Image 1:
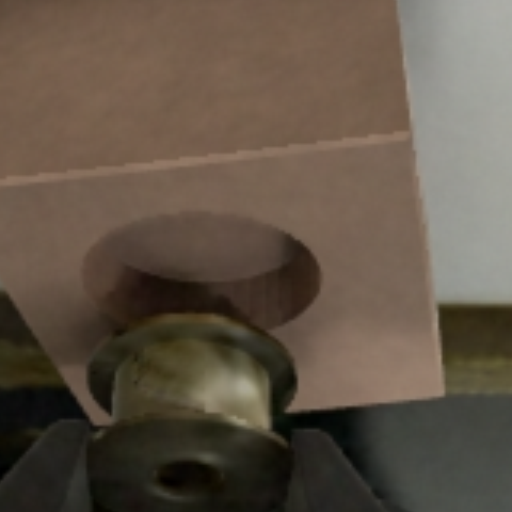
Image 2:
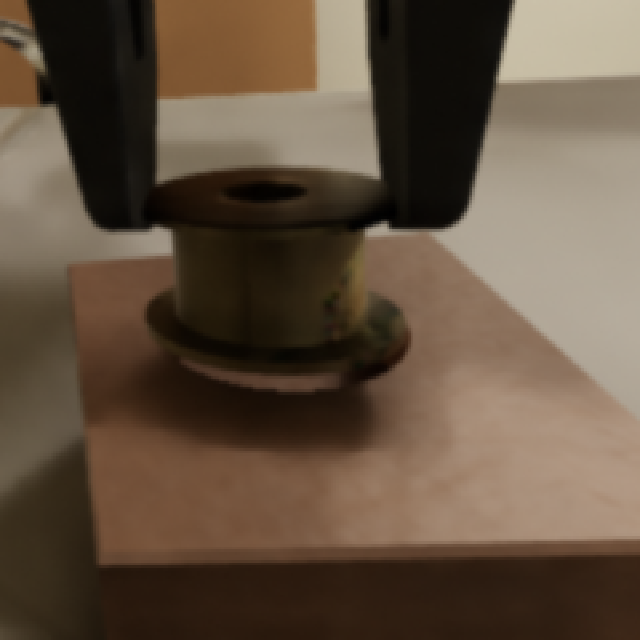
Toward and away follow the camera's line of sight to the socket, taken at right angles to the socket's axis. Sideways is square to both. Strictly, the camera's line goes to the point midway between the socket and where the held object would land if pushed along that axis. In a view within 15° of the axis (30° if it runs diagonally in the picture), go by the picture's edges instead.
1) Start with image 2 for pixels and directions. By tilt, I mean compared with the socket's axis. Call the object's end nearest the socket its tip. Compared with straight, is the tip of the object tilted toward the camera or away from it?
The tip is tilted 7° toward the camera.
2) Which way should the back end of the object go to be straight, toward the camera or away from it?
Toward the camera, by 7°.
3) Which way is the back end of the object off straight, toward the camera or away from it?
Away from the camera, by 7°.
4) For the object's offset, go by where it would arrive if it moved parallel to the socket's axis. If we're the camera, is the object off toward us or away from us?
toward us
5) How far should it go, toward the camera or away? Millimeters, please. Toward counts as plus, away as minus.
-9 mm
